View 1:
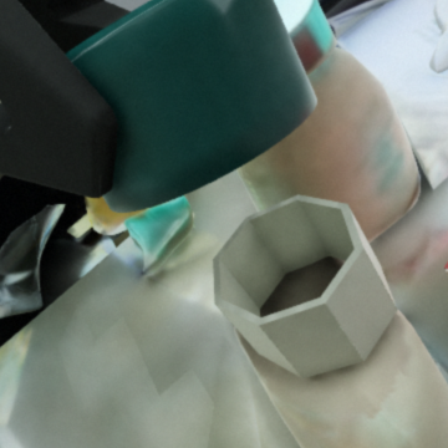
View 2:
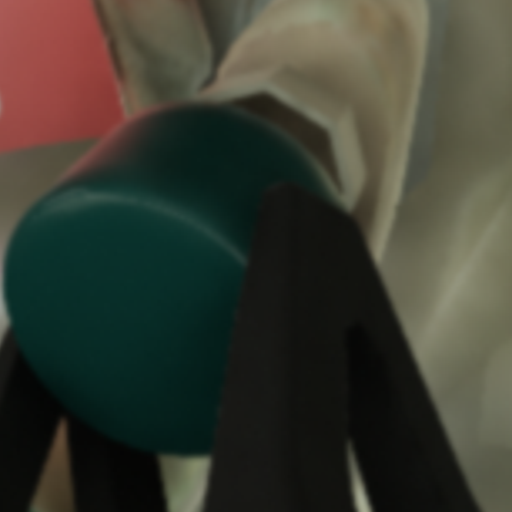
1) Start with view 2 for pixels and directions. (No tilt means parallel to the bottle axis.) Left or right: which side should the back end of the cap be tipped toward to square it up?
Right
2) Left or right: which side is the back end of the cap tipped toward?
Left
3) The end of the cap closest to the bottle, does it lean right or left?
It leans right.
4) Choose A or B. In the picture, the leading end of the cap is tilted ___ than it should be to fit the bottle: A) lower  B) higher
B
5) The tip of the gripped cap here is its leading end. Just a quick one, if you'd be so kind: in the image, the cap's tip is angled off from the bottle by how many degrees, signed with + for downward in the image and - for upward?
-14°
